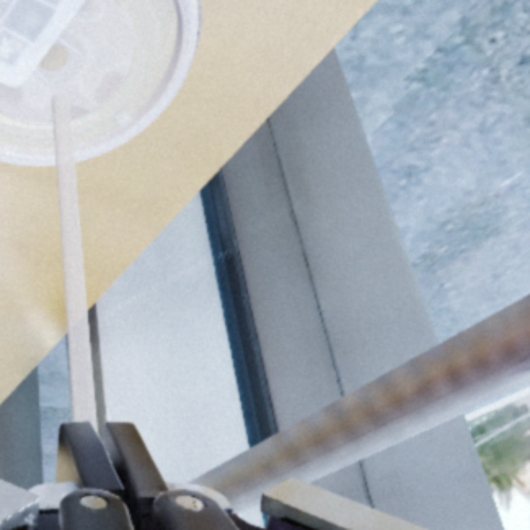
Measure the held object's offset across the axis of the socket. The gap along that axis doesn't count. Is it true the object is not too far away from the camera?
Yes
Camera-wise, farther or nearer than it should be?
Nearer
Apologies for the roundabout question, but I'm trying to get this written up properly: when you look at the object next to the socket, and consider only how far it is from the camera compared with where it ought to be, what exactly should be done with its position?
Move it farther from the camera
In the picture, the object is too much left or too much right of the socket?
Too much right
